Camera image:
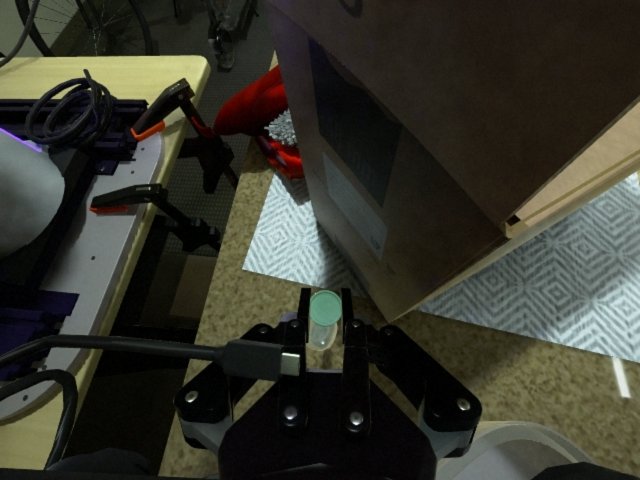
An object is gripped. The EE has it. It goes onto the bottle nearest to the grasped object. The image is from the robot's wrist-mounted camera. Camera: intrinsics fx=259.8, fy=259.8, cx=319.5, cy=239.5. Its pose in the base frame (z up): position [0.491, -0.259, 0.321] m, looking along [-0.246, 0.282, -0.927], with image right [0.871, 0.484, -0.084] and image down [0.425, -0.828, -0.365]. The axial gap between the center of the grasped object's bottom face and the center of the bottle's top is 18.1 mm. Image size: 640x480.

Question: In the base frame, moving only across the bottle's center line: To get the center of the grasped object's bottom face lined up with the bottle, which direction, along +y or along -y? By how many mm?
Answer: 14.8 mm -y
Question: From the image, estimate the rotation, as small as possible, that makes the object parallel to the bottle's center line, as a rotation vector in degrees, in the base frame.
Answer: [1, -4, 0]
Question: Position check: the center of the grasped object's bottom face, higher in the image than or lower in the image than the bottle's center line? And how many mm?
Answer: 12.3 mm higher
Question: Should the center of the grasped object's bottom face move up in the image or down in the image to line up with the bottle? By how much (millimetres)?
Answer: 12.3 mm down
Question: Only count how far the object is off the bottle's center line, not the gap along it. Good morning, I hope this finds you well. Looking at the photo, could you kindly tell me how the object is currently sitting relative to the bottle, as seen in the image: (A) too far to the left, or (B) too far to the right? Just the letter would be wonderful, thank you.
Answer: B
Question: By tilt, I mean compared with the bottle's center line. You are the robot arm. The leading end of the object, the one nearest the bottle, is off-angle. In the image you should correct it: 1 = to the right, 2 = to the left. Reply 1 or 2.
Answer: 1
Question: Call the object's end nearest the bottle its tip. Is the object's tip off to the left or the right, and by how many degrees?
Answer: The left, 4.4°
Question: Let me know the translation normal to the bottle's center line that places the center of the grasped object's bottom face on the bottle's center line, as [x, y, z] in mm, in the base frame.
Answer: [-1.4, -14.8, 0.0]
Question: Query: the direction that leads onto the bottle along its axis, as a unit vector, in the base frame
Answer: [0.00, 0.00, -1.00]
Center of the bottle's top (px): [316, 328]
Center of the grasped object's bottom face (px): [325, 310]
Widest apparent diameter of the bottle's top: 25 px
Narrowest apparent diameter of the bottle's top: 23 px
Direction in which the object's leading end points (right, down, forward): [0.01, 0.35, 0.94]
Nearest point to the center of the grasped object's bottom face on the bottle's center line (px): [314, 327]
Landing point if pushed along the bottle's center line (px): [326, 312]
